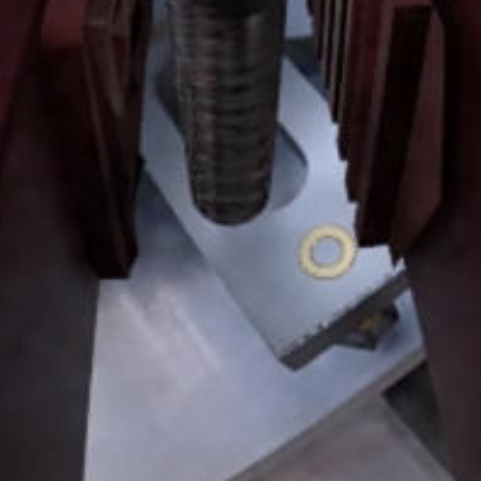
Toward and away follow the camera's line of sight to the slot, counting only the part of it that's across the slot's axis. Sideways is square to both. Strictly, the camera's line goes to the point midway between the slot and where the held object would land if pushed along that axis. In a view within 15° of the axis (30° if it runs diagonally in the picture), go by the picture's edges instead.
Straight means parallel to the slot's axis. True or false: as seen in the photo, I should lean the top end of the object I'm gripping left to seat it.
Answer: True

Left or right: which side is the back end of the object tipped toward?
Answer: Right

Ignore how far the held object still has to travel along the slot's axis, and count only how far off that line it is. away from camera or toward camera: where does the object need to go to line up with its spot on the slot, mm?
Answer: away from camera, 22 mm

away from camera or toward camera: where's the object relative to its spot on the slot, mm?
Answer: toward camera, 22 mm

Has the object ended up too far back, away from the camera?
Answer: No
